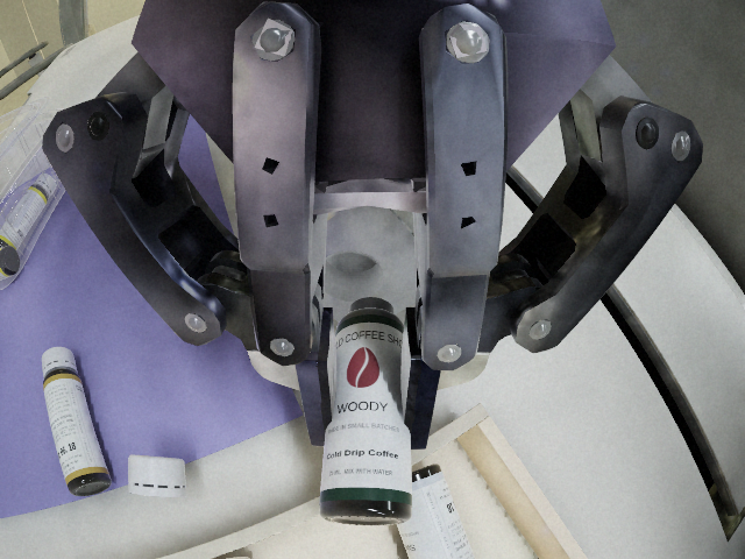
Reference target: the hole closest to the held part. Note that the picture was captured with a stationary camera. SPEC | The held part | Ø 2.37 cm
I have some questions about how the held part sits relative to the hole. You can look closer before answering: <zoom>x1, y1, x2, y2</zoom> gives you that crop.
<zoom>170, 109, 620, 559</zoom>
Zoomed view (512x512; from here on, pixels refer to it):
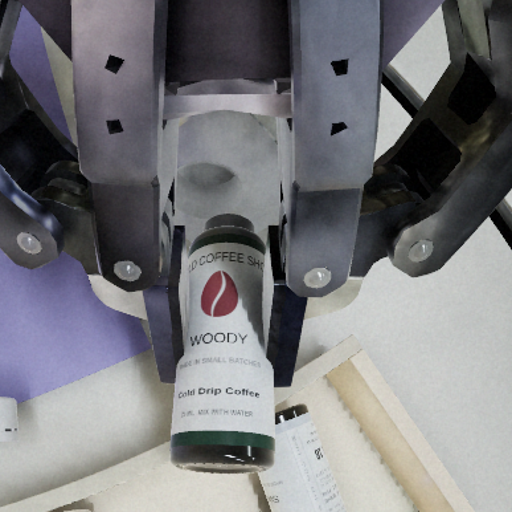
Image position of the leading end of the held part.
(229, 231)
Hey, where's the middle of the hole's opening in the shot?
(204, 191)
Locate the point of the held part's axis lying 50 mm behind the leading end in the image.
(224, 388)
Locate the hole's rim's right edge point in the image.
(242, 193)
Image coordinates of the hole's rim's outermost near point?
(205, 160)
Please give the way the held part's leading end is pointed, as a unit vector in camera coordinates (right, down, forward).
[0.02, -0.70, 0.71]
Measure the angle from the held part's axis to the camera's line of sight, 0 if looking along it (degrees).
50°
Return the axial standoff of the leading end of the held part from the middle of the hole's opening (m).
0.0132 m
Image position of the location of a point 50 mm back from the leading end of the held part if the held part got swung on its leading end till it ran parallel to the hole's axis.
(227, 384)
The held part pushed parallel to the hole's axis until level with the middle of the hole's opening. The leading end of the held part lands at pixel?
(229, 202)
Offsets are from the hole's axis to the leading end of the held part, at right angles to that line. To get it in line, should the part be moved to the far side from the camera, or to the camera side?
To the camera side, 4.2 mm.
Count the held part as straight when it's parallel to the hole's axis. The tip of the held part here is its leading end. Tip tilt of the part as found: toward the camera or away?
As found, the tip is tilted 3° toward the camera.
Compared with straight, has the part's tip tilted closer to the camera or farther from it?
Closer to the camera.
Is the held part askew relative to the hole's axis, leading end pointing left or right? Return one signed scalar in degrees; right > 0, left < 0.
1
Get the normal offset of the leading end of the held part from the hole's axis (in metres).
0.0093 m
